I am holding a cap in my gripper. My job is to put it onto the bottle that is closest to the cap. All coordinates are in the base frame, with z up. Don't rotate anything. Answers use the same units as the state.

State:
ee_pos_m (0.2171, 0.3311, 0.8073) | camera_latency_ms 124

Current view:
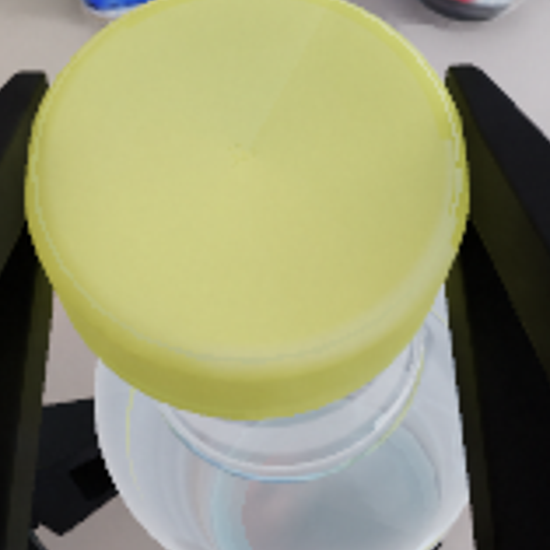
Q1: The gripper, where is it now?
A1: (0.2171, 0.3311, 0.8073)
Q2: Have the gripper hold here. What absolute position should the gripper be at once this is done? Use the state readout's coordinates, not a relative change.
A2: (0.2171, 0.3311, 0.8073)
